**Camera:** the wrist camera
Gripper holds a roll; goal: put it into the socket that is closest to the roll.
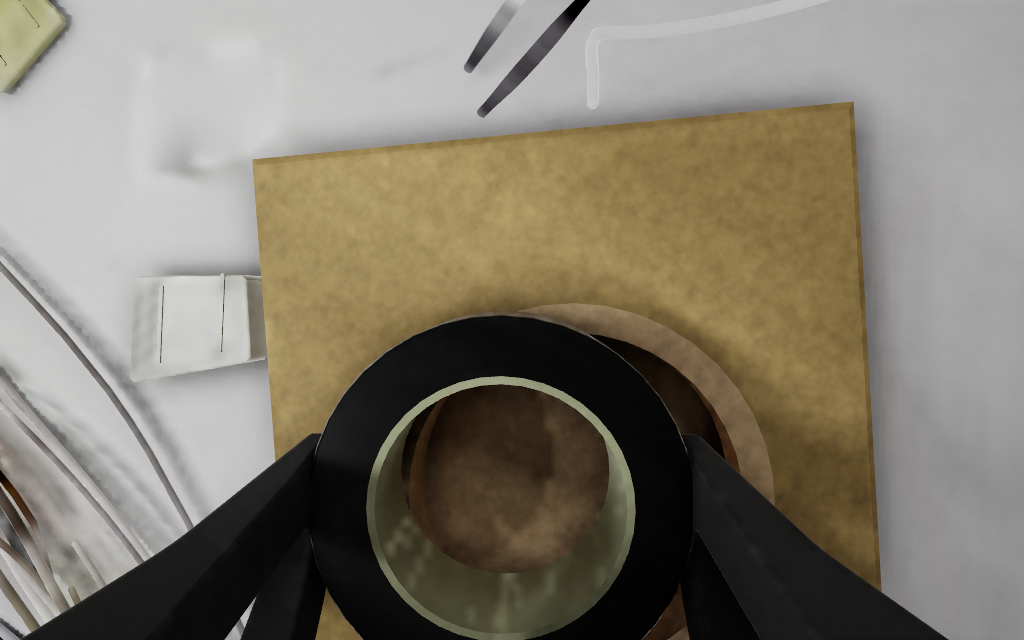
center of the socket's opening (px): (571, 499)
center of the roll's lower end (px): (505, 470)
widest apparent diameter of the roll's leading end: 321 px
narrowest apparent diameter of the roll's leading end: 314 px
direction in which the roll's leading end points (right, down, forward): [0.02, -0.05, 1.00]
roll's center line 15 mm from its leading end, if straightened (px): (494, 495)
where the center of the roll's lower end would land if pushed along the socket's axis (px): (506, 467)
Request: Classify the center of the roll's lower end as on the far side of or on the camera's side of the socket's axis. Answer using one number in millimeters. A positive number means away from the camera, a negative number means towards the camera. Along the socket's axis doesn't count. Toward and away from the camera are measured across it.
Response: -2.8
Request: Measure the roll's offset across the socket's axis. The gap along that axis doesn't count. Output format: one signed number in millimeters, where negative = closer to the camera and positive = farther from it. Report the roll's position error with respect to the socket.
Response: -2.8
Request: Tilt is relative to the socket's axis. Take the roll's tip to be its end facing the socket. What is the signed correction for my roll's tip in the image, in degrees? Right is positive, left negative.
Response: 5°
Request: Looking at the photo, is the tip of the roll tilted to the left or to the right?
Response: To the left.
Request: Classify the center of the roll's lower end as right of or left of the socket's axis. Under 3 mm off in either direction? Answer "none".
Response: left
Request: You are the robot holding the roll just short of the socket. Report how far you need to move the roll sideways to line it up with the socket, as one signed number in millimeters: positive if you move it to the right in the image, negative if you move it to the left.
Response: +12.8 mm
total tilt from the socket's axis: 5°
